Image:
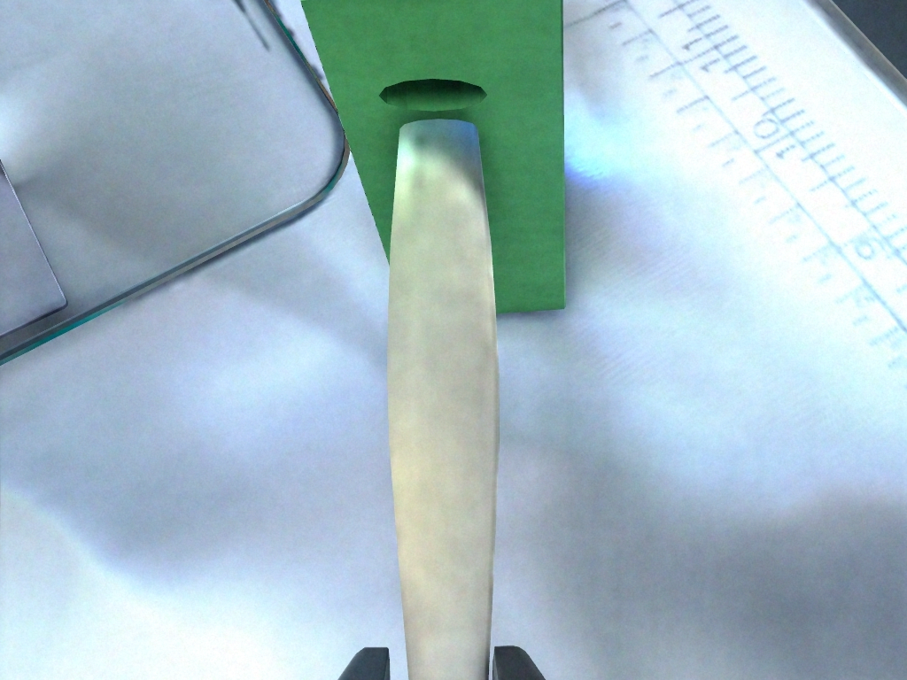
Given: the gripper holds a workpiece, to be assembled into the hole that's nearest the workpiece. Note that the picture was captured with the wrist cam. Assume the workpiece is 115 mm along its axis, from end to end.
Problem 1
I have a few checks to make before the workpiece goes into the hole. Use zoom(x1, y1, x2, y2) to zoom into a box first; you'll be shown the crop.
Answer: zoom(250, 0, 760, 510)
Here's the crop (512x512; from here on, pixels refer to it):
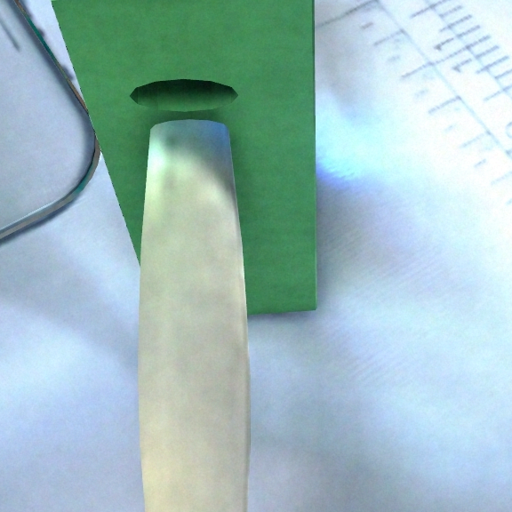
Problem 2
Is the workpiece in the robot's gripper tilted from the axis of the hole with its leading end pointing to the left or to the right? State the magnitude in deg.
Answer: 0 deg
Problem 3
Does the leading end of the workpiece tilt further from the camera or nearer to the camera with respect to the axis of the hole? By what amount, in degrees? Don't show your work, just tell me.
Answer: 0 deg
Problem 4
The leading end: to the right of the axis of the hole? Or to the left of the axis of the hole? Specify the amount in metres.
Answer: 0.0006 m right
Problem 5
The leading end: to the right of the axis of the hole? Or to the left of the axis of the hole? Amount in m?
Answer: 0.0006 m right
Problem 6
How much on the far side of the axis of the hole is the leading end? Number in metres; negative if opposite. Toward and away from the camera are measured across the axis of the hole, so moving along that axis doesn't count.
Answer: 0.0033
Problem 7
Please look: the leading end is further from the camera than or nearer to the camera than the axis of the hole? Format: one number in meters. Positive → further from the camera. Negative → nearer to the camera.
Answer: 0.0033
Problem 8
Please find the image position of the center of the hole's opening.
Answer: [184, 95]
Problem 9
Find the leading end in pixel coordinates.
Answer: [189, 128]
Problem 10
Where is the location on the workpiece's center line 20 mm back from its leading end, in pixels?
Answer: [191, 266]
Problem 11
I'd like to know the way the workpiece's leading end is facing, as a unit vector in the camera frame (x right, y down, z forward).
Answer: [-0.02, -0.91, 0.41]
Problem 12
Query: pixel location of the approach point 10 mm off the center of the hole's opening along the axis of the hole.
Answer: [185, 162]
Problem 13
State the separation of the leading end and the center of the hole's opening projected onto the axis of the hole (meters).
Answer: 0.0027
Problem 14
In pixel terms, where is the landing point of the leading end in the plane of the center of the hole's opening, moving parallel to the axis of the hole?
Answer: [189, 111]
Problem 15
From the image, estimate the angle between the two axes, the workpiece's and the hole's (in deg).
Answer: 0
